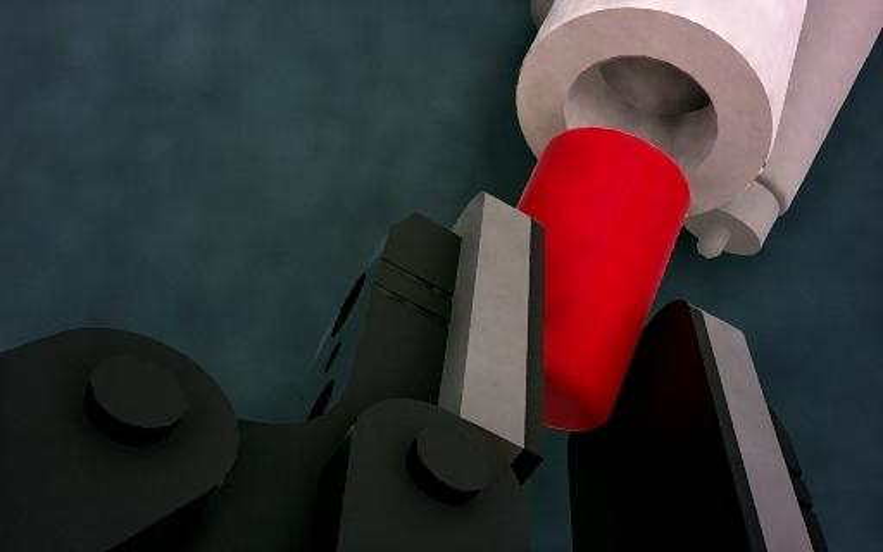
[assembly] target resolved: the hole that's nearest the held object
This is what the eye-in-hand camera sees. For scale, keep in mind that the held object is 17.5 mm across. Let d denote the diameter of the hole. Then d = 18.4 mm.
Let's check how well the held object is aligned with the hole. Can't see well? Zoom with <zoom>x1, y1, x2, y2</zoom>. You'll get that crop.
<zoom>370, 0, 870, 500</zoom>
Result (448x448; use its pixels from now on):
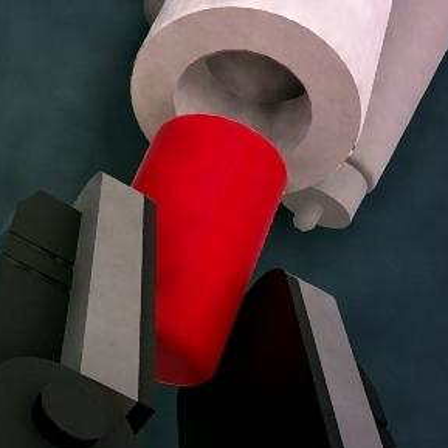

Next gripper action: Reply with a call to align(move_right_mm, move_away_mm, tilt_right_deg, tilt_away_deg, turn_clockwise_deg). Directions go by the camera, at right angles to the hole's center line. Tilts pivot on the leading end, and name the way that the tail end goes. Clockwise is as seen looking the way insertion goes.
align(0.2, 0.1, 2, -17, 0)

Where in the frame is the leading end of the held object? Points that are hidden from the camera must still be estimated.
[222, 153]

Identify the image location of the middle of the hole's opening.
[241, 108]

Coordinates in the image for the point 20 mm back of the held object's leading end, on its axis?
[166, 286]

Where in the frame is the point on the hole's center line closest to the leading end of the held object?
[224, 154]

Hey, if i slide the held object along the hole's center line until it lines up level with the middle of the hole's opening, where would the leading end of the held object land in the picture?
[240, 108]
